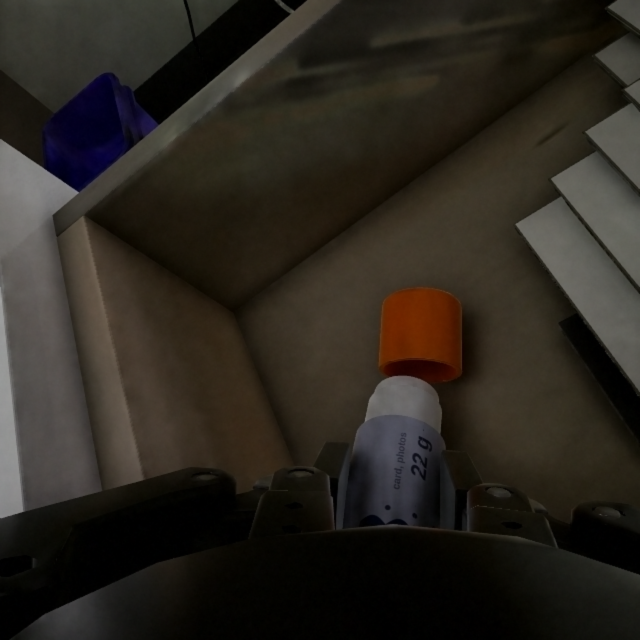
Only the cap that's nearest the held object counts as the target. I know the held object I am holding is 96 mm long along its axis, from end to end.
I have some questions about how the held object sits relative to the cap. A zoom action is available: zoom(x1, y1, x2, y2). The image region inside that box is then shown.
zoom(270, 310, 540, 580)
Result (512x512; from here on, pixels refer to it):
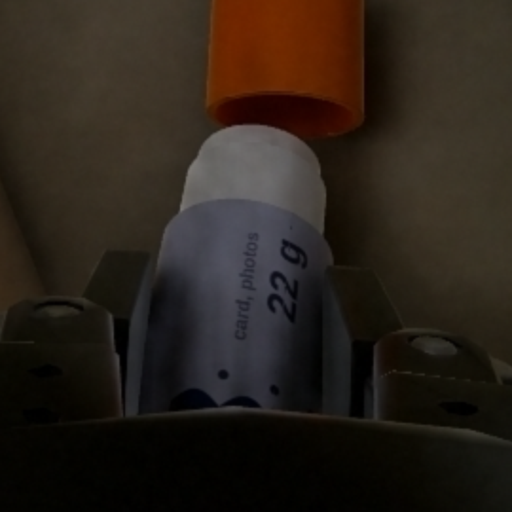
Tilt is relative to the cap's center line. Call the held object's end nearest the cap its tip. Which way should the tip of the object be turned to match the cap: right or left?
Left
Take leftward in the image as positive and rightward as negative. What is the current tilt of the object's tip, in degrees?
-4°
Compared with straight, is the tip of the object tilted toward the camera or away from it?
The tip is tilted 27° away from the camera.
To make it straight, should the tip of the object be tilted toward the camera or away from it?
The tip should be tilted 27° toward the camera.
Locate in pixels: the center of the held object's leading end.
(258, 167)
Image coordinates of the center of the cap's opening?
(284, 117)
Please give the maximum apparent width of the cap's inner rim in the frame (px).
141
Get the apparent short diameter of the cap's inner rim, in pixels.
42
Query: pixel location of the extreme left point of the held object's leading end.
(197, 160)
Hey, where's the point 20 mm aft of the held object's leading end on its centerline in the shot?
(245, 263)
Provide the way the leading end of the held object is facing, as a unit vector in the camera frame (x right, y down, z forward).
[0.21, -0.65, 0.73]
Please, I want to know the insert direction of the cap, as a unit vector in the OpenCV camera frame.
[0.09, -0.92, 0.38]
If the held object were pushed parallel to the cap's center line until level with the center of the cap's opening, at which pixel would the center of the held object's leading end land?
(260, 115)
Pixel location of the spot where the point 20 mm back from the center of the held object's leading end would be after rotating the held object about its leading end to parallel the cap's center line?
(254, 287)
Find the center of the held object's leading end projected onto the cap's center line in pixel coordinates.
(282, 168)
